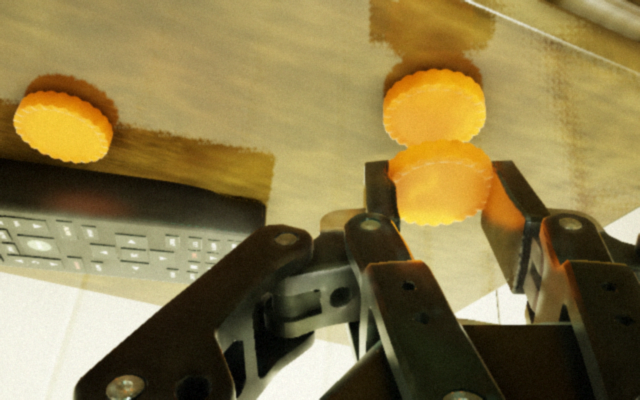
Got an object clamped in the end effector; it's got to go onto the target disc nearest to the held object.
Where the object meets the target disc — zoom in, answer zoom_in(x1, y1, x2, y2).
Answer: zoom_in(330, 10, 530, 210)
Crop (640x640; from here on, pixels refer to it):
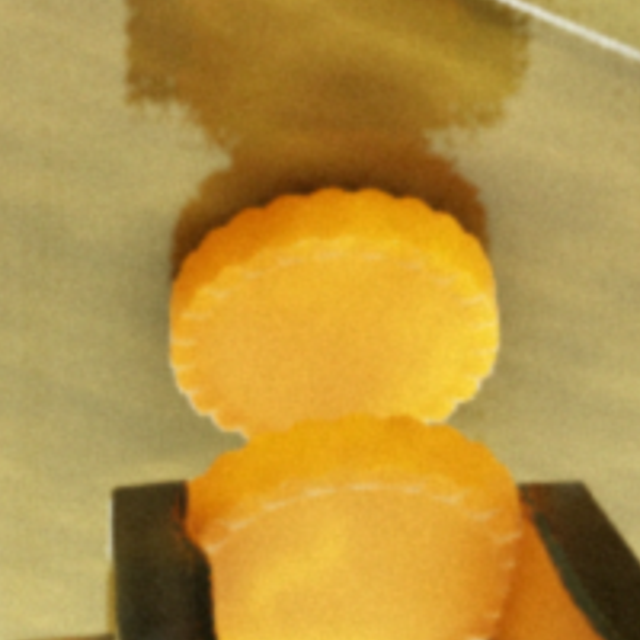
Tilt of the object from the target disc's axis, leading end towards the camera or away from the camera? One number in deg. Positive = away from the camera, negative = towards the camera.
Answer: 4
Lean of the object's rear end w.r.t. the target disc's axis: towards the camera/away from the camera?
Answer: towards
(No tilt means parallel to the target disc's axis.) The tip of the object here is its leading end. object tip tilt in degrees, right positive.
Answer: -4
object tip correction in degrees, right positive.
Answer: 4
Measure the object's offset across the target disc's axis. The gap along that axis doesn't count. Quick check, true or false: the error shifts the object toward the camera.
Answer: True
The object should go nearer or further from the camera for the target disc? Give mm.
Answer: Further, 1.8 mm.
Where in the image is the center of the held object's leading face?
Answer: [340, 531]
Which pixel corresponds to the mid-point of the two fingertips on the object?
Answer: [336, 580]
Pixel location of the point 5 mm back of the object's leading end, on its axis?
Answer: [346, 574]
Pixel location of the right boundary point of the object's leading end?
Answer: [519, 511]
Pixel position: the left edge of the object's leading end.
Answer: [165, 550]
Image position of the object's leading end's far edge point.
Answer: [345, 634]
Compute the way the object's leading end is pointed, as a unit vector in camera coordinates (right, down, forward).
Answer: [0.01, -0.79, 0.61]
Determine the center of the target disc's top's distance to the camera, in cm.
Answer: 19.0 cm
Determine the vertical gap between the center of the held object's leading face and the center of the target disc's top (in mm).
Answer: 22.7 mm
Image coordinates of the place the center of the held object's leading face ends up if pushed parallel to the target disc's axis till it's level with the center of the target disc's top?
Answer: [331, 342]
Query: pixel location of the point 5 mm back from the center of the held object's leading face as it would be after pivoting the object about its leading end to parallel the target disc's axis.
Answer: [342, 576]
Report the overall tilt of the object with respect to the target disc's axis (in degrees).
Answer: 6 deg
